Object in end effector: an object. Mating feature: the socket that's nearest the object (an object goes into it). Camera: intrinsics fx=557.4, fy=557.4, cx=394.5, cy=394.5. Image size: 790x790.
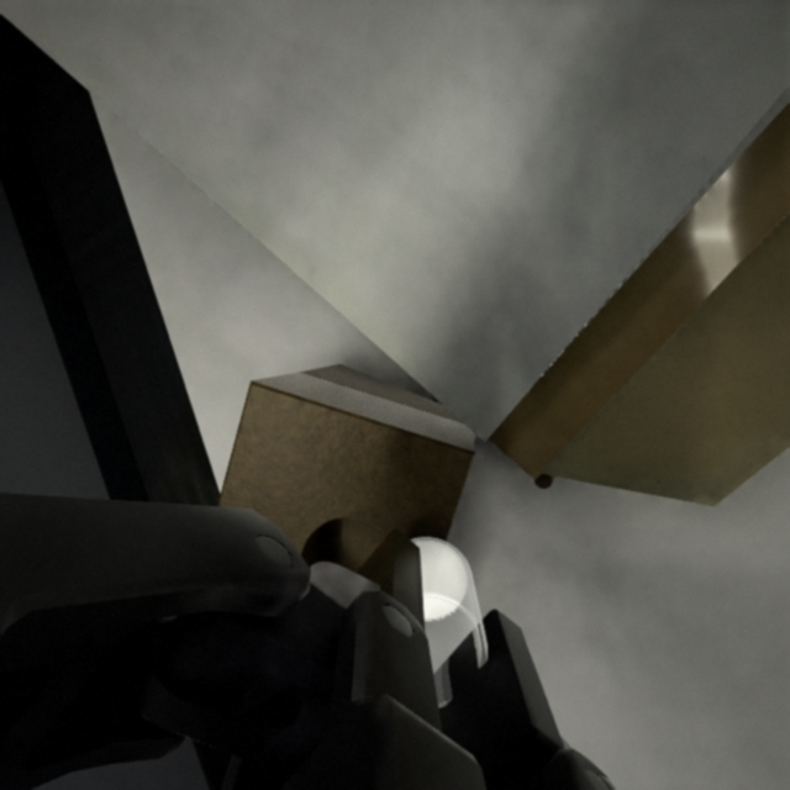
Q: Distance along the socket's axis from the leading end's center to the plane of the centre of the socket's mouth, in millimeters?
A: 1.7 mm

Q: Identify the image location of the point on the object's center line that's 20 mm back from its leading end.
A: (426, 621)

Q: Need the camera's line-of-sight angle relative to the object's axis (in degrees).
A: 24 degrees

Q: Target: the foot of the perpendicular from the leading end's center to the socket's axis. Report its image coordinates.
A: (349, 570)

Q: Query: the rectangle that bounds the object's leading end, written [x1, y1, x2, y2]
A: [381, 536, 472, 622]

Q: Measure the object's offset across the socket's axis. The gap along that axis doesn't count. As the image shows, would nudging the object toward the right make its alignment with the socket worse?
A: Yes

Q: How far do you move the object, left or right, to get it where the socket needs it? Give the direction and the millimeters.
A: 18.6 mm left

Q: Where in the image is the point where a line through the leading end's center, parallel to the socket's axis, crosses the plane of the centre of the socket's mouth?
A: (427, 576)

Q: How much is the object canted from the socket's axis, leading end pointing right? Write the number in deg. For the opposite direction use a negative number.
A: -3

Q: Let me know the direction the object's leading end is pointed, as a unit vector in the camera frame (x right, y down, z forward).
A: [0.06, -0.10, 0.99]

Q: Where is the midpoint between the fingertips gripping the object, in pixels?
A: (424, 615)

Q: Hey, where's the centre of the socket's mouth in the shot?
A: (350, 567)
